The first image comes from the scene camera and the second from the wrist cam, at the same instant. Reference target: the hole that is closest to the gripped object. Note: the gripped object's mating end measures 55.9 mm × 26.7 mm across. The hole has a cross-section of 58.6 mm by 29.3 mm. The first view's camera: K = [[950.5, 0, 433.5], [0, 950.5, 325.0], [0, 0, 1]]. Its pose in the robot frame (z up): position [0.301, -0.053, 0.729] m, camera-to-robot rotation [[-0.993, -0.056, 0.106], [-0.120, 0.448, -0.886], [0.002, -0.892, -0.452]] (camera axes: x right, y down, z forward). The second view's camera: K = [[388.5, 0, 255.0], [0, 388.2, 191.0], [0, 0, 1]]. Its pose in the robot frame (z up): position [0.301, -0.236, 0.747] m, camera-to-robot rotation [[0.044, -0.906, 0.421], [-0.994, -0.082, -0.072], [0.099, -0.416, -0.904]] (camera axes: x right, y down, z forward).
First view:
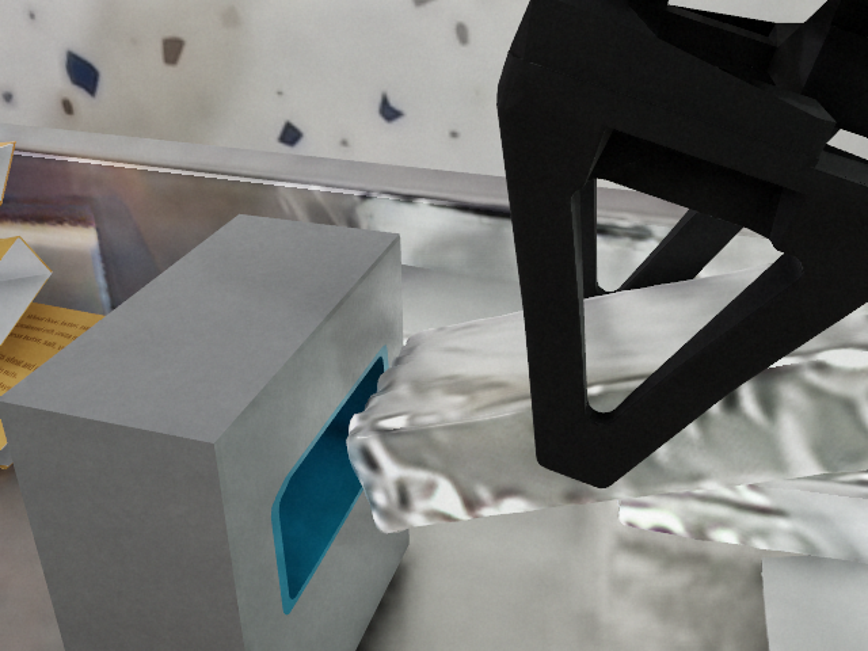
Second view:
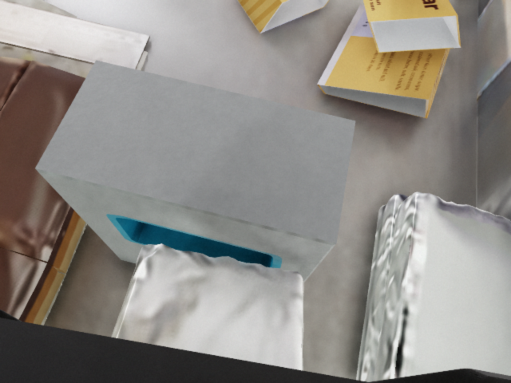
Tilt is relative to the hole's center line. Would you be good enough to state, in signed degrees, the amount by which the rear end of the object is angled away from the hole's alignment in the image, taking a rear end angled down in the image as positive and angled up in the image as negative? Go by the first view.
-18°
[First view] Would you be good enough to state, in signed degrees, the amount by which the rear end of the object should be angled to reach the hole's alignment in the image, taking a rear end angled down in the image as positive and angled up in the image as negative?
+18°
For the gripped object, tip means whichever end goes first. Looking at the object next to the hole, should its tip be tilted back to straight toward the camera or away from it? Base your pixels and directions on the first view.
Its tip should be tilted back toward the camera.
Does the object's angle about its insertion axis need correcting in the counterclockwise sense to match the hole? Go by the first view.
Yes.
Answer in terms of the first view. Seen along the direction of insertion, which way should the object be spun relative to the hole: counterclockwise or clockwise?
It should be spun counterclockwise.
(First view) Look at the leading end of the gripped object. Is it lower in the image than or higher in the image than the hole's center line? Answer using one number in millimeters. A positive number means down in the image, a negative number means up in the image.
-11.6
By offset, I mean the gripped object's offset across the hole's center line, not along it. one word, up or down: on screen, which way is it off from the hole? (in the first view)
up
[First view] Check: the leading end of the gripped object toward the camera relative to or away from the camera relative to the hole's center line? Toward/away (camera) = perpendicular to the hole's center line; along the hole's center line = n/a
Away
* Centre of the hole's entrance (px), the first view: (340, 468)
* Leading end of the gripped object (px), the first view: (388, 425)
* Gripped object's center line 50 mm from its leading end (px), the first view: (601, 390)
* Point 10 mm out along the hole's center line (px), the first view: (381, 476)
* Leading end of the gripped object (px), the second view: (222, 270)
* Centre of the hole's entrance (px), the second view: (196, 247)
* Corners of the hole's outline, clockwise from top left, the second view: (112, 214), (275, 256), (267, 275), (131, 240)
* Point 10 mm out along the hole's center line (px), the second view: (188, 273)
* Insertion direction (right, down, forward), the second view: [0.23, -0.87, 0.43]
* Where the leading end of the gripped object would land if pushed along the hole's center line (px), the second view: (227, 251)
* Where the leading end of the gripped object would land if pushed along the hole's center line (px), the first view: (359, 419)
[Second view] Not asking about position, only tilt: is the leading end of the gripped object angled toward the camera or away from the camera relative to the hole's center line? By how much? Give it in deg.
Away, 18°
